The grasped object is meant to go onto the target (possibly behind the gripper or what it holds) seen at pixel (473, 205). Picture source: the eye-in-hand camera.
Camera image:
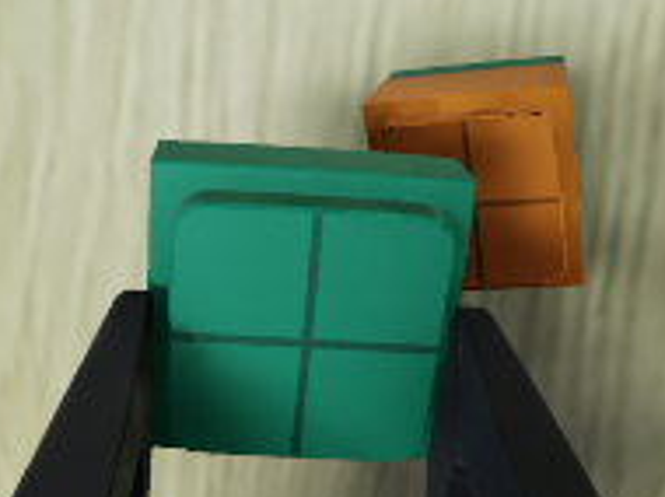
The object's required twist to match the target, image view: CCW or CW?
CCW

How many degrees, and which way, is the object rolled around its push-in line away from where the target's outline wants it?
15° clockwise.

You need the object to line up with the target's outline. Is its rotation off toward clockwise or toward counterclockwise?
It's off toward clockwise.

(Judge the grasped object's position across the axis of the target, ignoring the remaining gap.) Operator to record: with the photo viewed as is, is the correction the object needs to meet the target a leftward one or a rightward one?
Rightward

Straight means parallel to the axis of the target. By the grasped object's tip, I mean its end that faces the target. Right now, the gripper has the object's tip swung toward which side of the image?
Left

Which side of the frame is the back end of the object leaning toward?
Right

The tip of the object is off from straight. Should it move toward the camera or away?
toward

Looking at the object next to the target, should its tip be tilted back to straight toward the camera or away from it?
Its tip should be tilted back toward the camera.

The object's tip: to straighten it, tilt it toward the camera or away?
Toward, by 10°.
